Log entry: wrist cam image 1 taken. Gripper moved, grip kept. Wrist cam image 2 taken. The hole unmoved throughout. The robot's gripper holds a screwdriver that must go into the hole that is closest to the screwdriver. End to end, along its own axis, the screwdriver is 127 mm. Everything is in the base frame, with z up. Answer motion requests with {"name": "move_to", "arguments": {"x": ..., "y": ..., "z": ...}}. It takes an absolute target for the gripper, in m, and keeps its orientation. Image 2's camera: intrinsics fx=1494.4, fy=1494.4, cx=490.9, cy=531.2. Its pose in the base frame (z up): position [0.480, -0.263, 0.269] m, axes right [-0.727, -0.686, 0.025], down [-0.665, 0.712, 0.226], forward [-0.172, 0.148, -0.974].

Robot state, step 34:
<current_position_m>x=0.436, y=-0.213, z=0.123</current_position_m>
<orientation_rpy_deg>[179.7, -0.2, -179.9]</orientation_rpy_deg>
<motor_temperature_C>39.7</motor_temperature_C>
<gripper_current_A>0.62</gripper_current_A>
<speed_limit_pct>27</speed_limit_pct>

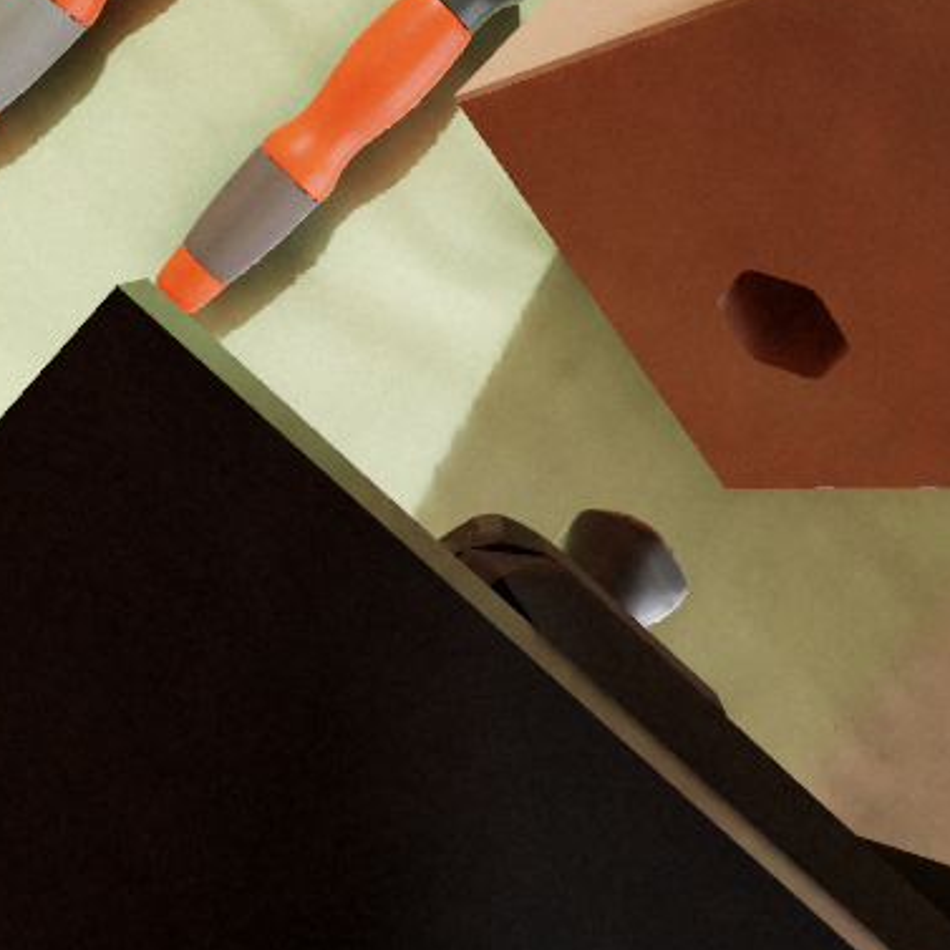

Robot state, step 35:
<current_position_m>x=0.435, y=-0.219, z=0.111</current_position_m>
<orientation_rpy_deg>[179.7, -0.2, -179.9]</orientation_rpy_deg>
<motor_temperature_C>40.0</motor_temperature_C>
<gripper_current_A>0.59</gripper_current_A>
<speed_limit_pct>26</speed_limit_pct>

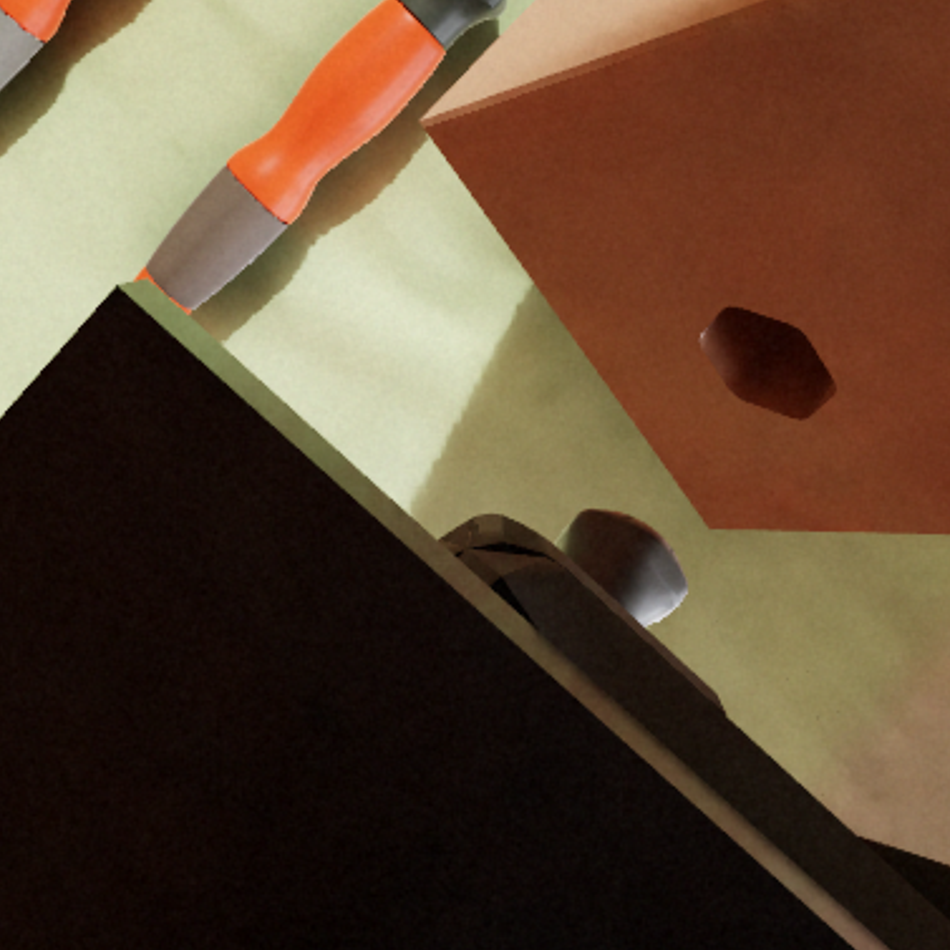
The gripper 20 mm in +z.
{"name": "move_to", "arguments": {"x": 0.435, "y": -0.219, "z": 0.131}}
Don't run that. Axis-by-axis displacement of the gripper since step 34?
x=-0.001, y=-0.006, z=-0.012
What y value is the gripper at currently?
-0.219 m
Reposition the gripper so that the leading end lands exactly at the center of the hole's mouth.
{"name": "move_to", "arguments": {"x": 0.436, "y": -0.245, "z": 0.100}}
